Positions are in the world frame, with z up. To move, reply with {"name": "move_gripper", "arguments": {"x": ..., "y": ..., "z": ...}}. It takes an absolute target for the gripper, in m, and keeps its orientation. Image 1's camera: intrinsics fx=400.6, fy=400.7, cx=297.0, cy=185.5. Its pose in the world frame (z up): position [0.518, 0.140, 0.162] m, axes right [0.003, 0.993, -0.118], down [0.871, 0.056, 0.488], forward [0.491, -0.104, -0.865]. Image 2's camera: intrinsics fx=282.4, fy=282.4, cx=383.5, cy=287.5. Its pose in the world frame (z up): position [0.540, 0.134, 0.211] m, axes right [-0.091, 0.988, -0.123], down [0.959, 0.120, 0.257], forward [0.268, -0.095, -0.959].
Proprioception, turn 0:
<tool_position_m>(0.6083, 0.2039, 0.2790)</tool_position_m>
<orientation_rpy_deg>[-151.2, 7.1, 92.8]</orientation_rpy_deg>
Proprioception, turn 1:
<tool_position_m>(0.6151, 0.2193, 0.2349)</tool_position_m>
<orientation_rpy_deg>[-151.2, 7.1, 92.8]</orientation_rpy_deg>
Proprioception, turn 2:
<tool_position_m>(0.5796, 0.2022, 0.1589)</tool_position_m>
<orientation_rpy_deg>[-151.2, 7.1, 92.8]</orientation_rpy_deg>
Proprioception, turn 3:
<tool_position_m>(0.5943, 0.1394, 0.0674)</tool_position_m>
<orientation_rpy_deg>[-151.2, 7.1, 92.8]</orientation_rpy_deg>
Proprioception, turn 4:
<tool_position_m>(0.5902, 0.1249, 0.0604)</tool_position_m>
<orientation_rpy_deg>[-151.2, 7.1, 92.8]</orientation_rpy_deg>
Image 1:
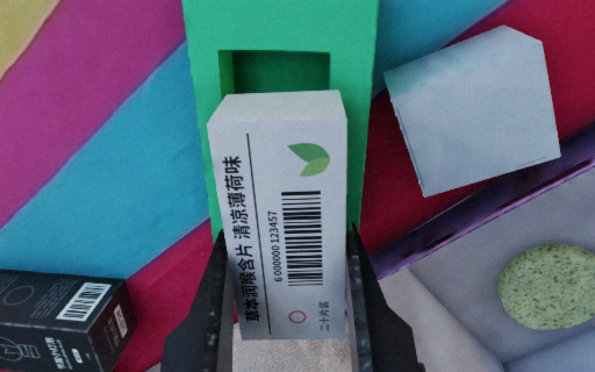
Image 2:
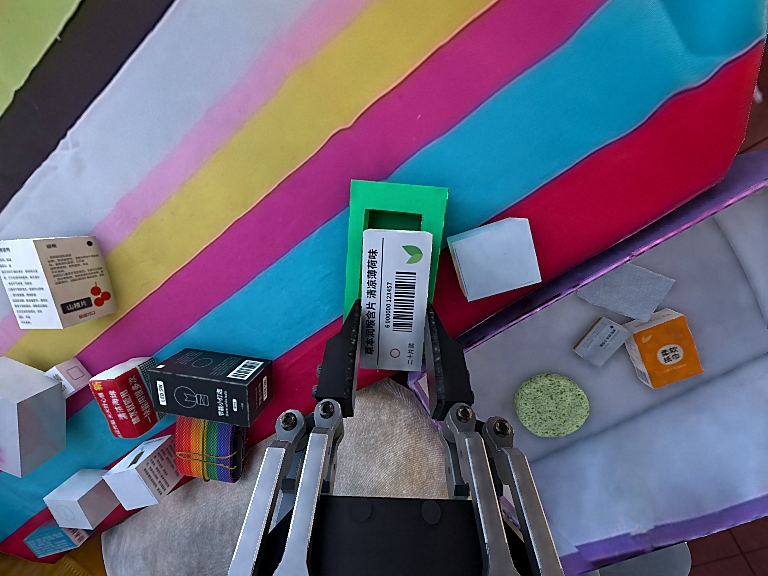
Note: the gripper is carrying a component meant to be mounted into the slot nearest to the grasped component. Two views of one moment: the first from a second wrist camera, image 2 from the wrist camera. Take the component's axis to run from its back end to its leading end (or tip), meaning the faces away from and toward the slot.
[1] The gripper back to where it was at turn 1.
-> {"name": "move_gripper", "arguments": {"x": 0.6151, "y": 0.2193, "z": 0.2349}}
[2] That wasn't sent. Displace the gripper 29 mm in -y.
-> {"name": "move_gripper", "arguments": {"x": 0.5902, "y": 0.0959, "z": 0.0604}}
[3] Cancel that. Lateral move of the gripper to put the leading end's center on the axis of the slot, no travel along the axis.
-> {"name": "move_gripper", "arguments": {"x": 0.5808, "y": 0.1192, "z": 0.0604}}
